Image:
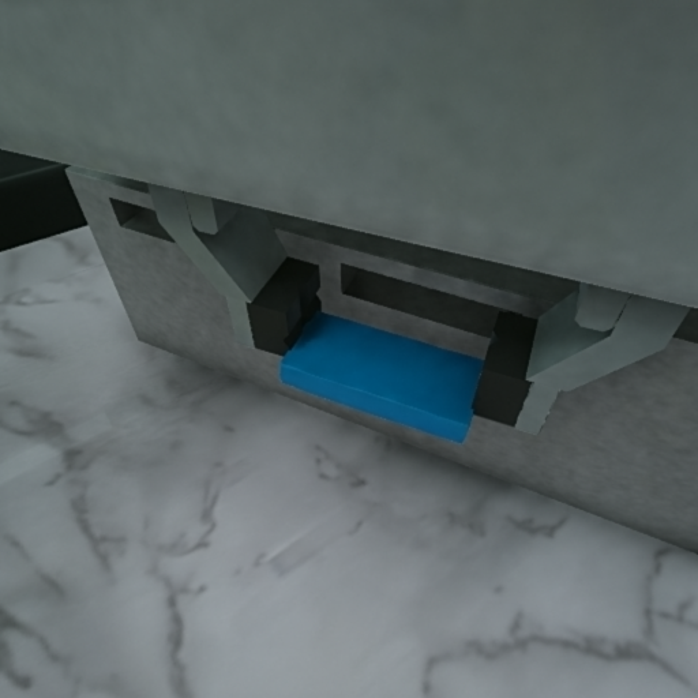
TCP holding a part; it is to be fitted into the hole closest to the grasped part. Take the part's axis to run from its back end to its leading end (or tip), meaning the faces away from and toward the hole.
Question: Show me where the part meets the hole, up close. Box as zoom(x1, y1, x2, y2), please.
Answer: zoom(260, 210, 570, 520)
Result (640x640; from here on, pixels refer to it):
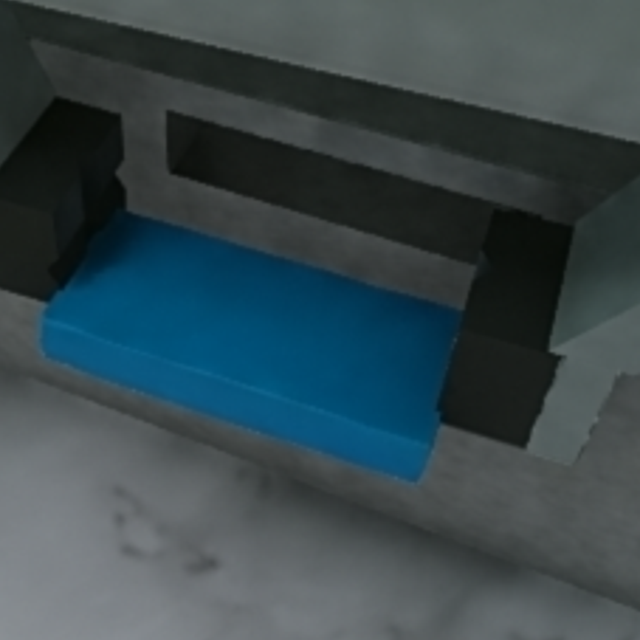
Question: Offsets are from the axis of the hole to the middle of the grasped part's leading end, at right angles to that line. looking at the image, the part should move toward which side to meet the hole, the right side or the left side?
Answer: the right side
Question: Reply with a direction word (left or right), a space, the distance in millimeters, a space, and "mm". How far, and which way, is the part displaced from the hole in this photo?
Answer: left 1.0 mm
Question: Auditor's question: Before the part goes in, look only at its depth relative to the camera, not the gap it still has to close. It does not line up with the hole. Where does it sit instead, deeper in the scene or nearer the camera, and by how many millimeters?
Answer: Deeper in the scene, 4.0 mm
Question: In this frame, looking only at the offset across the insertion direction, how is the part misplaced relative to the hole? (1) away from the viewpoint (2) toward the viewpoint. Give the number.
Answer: 1
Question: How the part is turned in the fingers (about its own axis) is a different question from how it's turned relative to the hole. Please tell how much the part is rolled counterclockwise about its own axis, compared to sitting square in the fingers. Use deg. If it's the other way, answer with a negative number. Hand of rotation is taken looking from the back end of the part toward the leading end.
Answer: -2
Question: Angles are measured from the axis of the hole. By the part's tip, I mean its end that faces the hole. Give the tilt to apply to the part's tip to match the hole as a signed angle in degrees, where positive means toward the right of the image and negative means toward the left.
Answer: +3°
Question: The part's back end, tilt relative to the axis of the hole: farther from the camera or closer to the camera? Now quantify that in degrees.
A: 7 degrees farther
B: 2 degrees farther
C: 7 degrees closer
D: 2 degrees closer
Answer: D
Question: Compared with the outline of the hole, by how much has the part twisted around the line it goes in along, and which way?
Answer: Clockwise, 2°.
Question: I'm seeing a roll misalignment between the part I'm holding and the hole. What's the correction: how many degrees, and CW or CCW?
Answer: 2° CCW
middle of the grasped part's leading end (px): (282, 277)
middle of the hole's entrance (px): (339, 192)
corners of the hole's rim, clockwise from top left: (165, 108), (543, 216), (523, 280), (167, 172)
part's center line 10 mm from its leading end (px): (254, 337)
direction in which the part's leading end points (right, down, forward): [0.37, -0.66, 0.65]
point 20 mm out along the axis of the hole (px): (277, 303)
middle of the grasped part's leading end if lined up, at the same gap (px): (301, 261)
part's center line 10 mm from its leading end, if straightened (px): (248, 336)
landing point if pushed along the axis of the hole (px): (321, 209)
